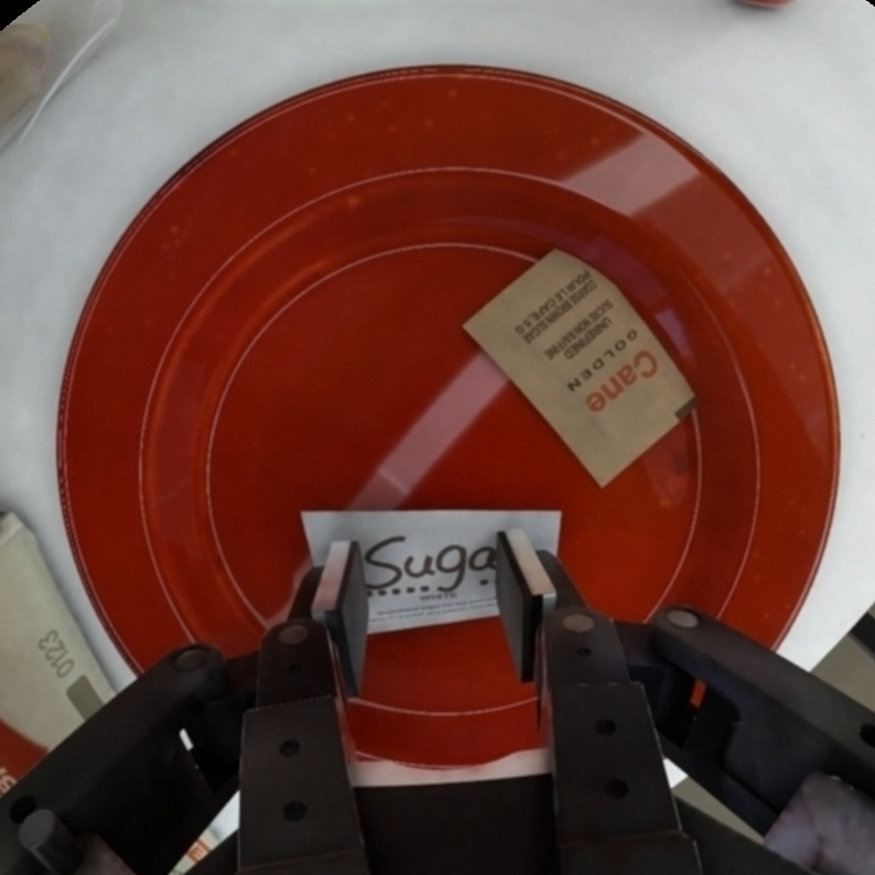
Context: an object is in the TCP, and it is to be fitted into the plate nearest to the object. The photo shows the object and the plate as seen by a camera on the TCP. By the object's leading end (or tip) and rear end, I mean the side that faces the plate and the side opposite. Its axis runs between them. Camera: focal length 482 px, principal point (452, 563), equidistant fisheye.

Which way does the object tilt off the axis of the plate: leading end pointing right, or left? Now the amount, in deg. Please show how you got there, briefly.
Leading end at (433, 570)
10 mm back along its center line: (434, 595)
If it were straight, that would be at (433, 587)
The difference has a component of 0.6 px right
At about 4.04 px/mm, that's 0.6 / 4.04 = 0.1 mm
Its rear end leans asin(0.1 / 10) = 1° that way, so its leading end points left
So: left, 1 deg

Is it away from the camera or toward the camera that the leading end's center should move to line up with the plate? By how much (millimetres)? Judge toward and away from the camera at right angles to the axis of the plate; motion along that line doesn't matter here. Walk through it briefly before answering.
Leading end at (433, 570), plate at (441, 525)
Gap along the axis ≈ 5.3 mm
Pushed straight in, it lands at (433, 561)
Its miss has a component of 35.8 px away from the camera
Scale that way ≈ 3.41 px/mm
Offset = 35.8 / 3.41 = 10.5 mm
So: toward, 10.5 mm

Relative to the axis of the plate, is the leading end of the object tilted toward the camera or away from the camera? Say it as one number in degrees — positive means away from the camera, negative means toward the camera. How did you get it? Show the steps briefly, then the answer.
Leading end at (433, 570)
10 mm back along its center line: (434, 595)
If it were straight, that would be at (433, 587)
The difference has a component of 7.7 px away from the camera
At about 3.55 px/mm, that's 7.7 / 3.55 = 2.2 mm
Its rear end leans asin(2.2 / 10) = 13° that way, so its leading end points toward the camera
So: -13

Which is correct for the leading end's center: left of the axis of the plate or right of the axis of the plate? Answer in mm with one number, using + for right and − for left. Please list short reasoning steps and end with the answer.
Leading end at (433, 570), plate at (441, 525)
Gap along the axis ≈ 5.3 mm
Pushed straight in, it lands at (433, 561)
Its miss has a component of 8.3 px left
Scale that way ≈ 3.7 px/mm
Offset = 8.3 / 3.7 = 2.2 mm
So: -2.2

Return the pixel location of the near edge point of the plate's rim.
(438, 78)

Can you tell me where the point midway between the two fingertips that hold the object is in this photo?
(431, 564)

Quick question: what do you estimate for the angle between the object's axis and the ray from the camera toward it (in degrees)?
38 deg

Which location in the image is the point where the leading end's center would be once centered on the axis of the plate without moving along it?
(441, 533)
